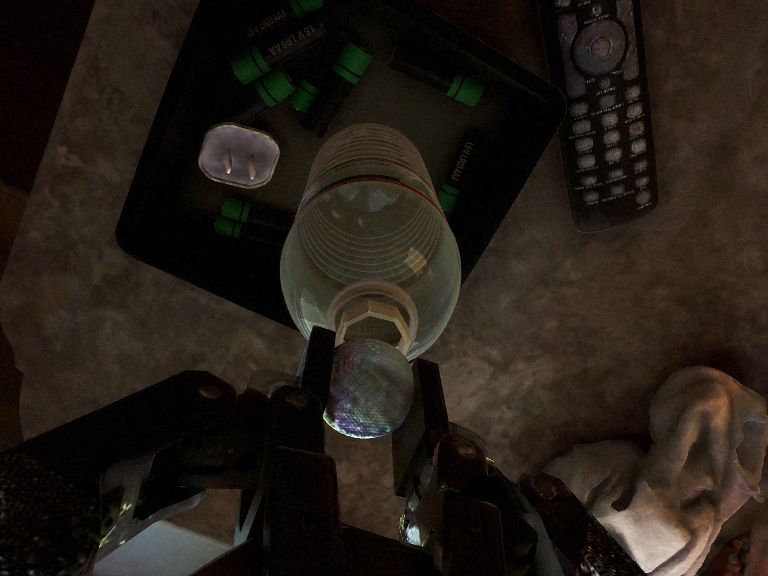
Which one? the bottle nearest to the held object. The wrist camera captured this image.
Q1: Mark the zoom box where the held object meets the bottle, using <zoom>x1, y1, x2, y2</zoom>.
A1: <zoom>250, 240, 470, 460</zoom>
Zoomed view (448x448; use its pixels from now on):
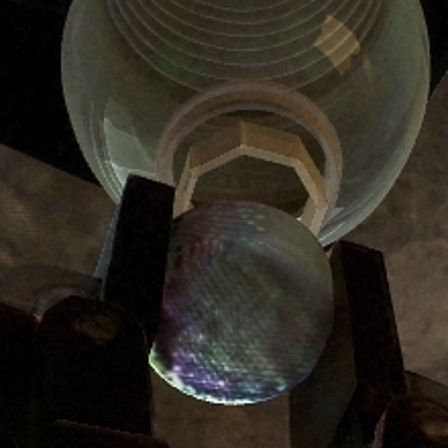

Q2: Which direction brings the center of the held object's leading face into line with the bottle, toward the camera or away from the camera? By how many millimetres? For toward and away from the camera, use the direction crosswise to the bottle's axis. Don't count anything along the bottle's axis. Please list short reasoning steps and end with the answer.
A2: Leading end at (235, 283), bottle at (250, 213)
Gap along the axis ≈ 5.1 mm
Pushed straight on, it lands at (235, 264)
Its miss has a component of 50.4 px away from the camera
Scale that way ≈ 6.15 px/mm
Offset = 50.4 / 6.15 = 8.2 mm
Answer: Toward, 8.2 mm

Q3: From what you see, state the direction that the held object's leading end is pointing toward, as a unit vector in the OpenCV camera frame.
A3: [-0.01, -0.42, 0.91]

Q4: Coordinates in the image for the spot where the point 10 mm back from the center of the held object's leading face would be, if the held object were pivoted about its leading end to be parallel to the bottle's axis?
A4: (235, 324)
